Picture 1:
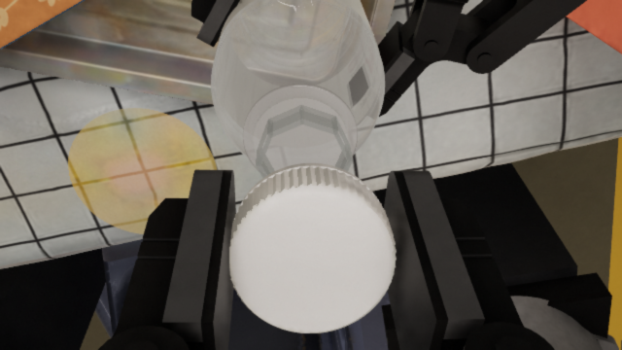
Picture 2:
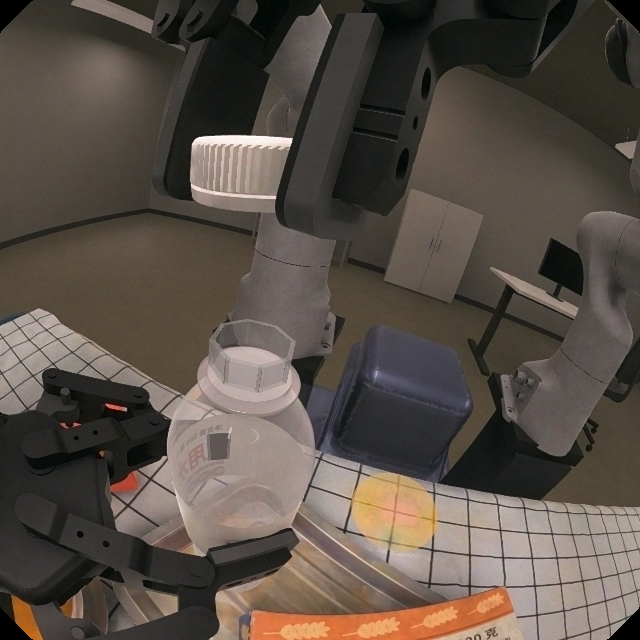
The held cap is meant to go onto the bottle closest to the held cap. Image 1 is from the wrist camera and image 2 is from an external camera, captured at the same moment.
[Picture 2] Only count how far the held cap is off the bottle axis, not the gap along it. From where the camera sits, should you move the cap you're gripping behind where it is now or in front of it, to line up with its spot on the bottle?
Behind

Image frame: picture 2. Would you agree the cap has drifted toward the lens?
Yes

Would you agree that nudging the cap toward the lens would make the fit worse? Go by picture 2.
Yes

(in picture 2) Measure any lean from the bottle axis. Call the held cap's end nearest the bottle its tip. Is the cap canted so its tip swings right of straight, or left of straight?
Right

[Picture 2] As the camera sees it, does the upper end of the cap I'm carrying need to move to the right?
Yes

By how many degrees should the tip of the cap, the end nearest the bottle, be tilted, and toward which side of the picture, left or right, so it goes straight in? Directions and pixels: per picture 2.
7° to the left

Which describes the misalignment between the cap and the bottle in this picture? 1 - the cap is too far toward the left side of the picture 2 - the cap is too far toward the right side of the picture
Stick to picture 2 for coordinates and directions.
1

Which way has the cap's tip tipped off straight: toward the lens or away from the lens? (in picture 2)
Away from the lens, by 8°.

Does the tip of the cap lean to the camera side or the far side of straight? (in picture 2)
It leans to the far side, by 8°.

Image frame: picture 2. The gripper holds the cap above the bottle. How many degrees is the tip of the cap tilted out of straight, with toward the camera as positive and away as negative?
-8°
